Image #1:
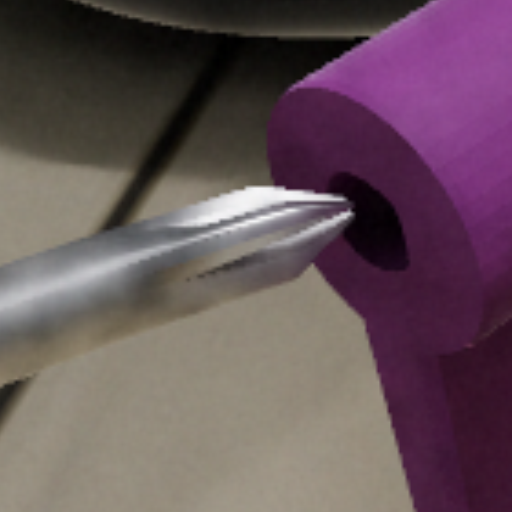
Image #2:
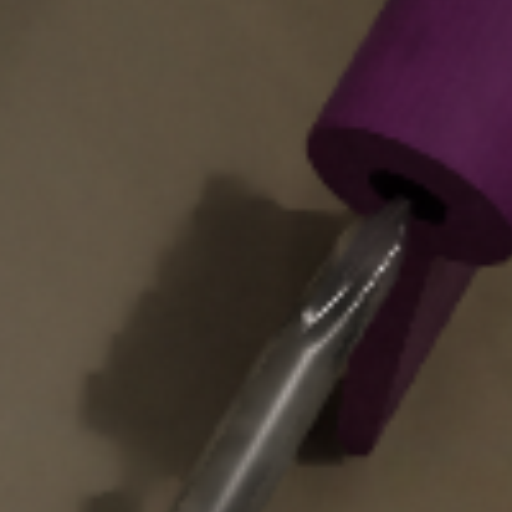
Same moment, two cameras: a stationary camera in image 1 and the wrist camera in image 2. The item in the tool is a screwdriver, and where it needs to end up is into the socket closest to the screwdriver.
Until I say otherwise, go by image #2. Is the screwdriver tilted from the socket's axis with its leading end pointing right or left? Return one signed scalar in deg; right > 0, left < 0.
0
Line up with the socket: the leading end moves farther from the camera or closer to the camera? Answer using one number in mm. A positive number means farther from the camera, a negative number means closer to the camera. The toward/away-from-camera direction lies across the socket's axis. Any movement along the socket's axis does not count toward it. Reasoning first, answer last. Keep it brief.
Image #2: leading end at [403, 202], socket at [409, 197]
Image #1: leading end at [346, 208], socket at [367, 222]
Let g be the gap along the axis, d the offset away from image #2's camera, and s the offset to the right in image #2
s ≈ -0.2 mm
In image #2 it looks 0.5 mm out along the axis: 0.93 g + 0.36 d = 0.5
In image #1 it looks -1.3 mm across the axis (down is positive): 0.7 d + 0.71 s = -1.3
Solving: g = 1.2 mm, d = -1.7 mm
Answer: +1.7
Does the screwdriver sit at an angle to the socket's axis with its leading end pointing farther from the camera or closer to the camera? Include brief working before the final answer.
If it were straight, the screwdriver would be seen about 69° from end-on
It's seen about 54° from end-on
Its rear end leans 69 - 54 = 15° closer to the camera, so its leading end points farther from the camera
Answer: farther
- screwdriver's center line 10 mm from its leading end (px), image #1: [198, 260]
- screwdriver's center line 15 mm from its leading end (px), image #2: [310, 361]
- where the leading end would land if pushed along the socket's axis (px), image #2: [411, 188]
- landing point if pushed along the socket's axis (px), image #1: [362, 198]
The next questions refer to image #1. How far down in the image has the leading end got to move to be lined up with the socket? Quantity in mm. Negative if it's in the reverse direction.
+1.3
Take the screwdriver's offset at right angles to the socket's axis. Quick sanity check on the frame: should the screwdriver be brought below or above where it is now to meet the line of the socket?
Below
